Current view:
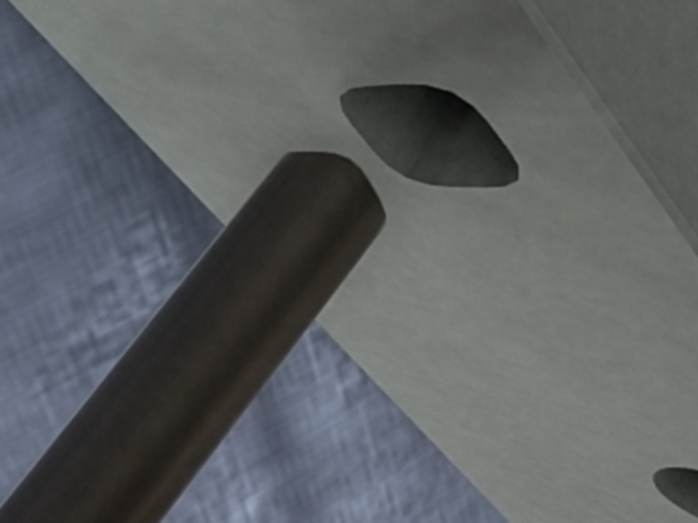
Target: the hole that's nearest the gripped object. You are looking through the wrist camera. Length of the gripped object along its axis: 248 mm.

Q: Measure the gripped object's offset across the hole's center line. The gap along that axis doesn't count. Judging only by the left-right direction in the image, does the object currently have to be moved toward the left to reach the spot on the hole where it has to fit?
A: No
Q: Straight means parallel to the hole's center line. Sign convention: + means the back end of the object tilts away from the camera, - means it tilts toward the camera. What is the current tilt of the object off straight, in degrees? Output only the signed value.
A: -5
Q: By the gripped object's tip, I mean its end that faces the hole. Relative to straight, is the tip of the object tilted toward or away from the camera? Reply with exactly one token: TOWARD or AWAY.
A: AWAY
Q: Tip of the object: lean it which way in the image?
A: Left
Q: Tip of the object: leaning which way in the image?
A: Right
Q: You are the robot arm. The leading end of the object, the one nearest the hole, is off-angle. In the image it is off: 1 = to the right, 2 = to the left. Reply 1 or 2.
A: 1
